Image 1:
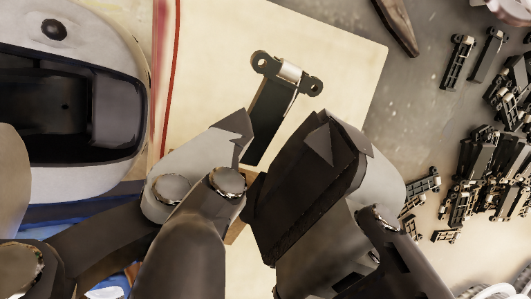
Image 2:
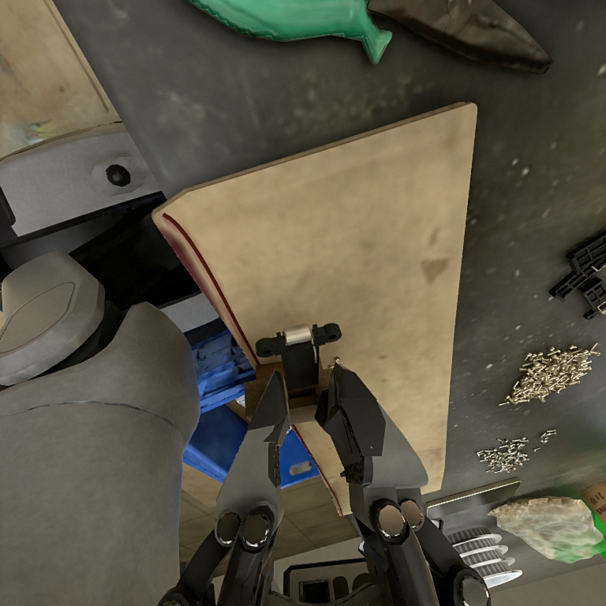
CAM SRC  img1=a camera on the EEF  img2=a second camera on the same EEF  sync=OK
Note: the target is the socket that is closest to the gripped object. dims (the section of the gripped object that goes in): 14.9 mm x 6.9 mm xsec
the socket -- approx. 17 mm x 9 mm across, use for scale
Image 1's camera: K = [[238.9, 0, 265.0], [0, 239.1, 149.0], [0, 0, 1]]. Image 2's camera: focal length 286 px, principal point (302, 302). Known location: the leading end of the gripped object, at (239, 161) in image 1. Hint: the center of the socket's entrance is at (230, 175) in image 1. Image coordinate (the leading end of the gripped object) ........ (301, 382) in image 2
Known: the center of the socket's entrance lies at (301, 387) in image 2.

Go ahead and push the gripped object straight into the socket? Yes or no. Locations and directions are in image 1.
No. Tilt the gripped object's back end 5° nearer to the camera, pivoting on its leading end. Turn it 5° clockwise, as seen from its back end. Then slide it straight in.

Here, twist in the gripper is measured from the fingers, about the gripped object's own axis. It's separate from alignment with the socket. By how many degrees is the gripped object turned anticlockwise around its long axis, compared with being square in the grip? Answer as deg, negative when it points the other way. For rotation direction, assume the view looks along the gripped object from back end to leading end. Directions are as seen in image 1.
10
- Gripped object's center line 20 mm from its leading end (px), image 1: (258, 125)
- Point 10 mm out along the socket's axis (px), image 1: (238, 161)
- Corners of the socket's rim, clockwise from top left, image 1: (213, 164), (245, 173), (247, 186), (213, 178)
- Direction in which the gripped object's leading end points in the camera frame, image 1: [-0.45, 0.78, 0.43]
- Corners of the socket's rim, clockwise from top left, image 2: (284, 382), (316, 376), (319, 393), (286, 399)
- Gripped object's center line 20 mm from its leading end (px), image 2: (300, 364)
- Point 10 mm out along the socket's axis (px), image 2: (301, 382)
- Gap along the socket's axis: 10.2 mm
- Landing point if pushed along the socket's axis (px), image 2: (302, 387)
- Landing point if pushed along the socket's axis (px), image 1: (231, 175)
